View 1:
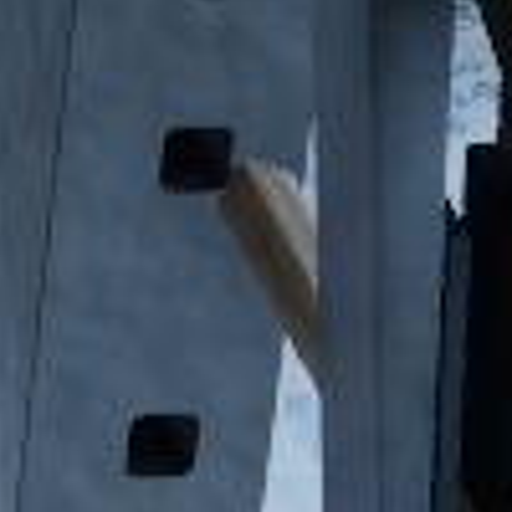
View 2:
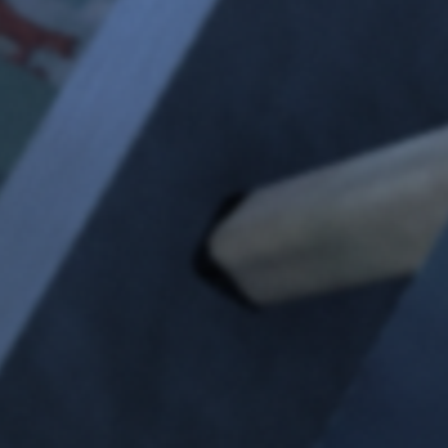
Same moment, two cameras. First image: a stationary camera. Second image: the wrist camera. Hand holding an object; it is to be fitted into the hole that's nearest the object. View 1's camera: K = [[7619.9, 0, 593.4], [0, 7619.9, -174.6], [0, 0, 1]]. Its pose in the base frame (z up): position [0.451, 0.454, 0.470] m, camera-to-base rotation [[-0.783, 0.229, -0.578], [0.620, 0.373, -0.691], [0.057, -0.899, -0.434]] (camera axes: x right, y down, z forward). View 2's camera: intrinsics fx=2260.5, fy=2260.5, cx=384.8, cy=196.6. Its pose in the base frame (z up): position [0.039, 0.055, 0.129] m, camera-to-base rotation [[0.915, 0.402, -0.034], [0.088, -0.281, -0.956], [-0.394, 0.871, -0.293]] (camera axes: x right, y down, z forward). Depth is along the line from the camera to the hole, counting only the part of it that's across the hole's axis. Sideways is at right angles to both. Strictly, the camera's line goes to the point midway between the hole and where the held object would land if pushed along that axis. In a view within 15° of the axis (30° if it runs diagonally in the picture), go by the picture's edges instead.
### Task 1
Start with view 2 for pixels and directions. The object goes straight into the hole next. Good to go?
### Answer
No. Roll the object 15° counterclockwise, as seen from its back end. Move the object 3.6 mm away from the camera. Then guide it straight in.
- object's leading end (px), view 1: [249, 183]
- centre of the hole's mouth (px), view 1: [196, 159]
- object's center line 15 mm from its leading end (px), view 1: [287, 251]
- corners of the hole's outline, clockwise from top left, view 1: [164, 127], [236, 125], [228, 191], [157, 194]
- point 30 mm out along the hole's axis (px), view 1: [277, 295]
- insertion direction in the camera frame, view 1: [-0.32, -0.43, 0.84]
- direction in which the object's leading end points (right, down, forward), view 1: [-0.30, -0.43, 0.85]
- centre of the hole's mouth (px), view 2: [250, 253]
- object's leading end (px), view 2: [253, 249]
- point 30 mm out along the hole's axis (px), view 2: [402, 204]
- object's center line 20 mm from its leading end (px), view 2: [362, 220]
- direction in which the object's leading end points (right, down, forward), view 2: [-0.41, 0.12, 0.91]
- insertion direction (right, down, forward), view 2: [-0.39, 0.13, 0.91]
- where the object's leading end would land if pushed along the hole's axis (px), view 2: [208, 264]
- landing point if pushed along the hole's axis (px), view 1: [221, 137]
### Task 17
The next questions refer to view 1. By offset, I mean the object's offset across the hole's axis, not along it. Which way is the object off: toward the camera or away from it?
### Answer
Toward the camera, 0.8 mm.
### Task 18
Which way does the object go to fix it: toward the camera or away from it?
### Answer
Away from the camera, 0.8 mm.
